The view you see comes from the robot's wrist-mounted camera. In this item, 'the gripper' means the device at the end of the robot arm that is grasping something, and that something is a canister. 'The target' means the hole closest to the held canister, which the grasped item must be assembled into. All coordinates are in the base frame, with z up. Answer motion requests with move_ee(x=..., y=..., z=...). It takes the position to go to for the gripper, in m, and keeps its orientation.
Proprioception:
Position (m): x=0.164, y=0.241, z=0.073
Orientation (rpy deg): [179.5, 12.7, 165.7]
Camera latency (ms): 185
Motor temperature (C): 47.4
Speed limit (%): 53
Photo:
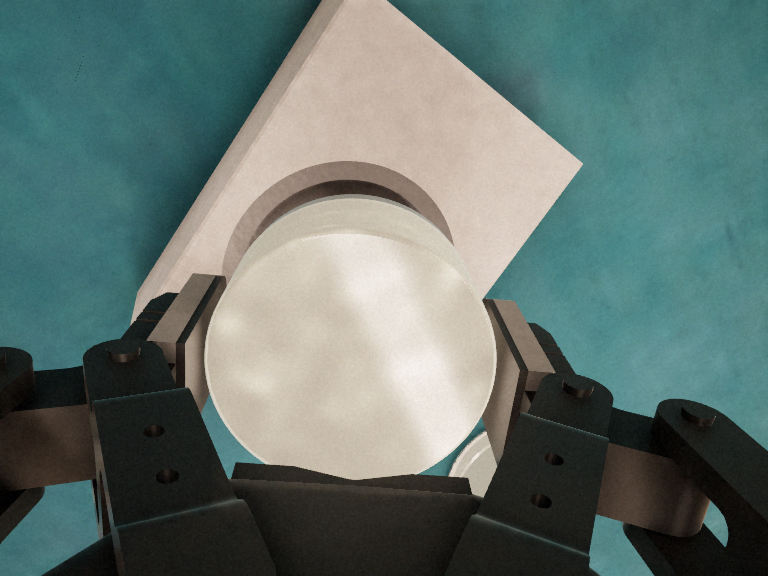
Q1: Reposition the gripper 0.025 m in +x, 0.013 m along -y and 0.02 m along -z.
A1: move_ee(x=0.189, y=0.228, z=0.053)

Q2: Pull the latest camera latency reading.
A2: 185 ms
